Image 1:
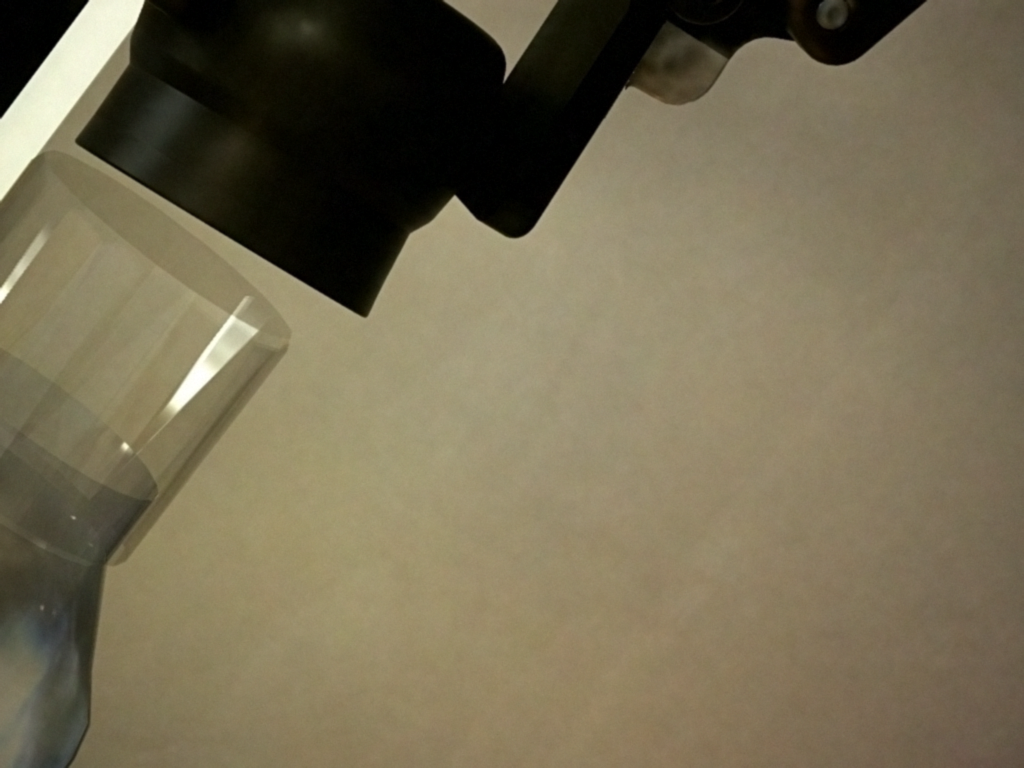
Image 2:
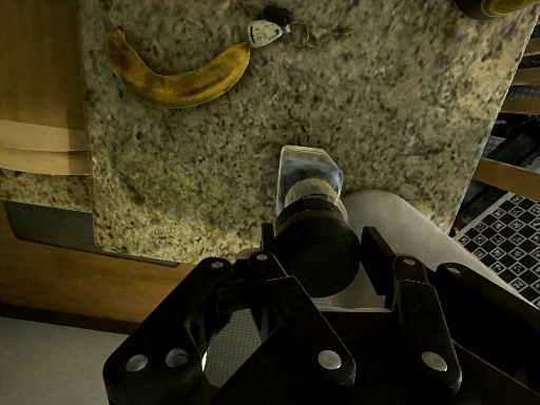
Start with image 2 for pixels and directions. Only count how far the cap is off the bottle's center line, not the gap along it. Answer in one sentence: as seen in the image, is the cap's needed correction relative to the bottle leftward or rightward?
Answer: Its needed correction is rightward.
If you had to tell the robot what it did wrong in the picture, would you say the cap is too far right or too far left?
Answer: I'd say it's too far left.
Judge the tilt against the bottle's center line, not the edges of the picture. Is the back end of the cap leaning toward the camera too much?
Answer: No
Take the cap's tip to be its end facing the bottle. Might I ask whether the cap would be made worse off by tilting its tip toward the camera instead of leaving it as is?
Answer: Yes
